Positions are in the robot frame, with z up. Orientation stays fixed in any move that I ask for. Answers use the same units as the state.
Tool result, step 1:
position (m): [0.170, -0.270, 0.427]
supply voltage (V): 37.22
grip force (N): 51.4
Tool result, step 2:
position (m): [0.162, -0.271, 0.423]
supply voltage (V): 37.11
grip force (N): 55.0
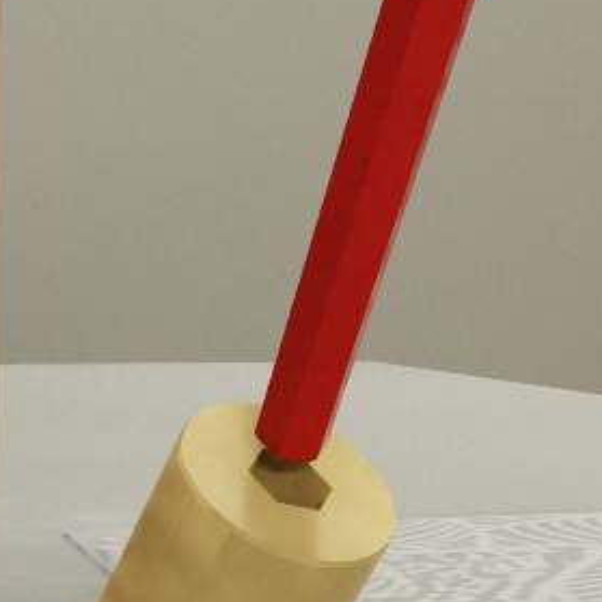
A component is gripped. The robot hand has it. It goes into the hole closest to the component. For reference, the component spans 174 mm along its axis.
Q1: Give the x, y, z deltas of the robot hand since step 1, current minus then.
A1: [-0.008, -0.001, -0.004]
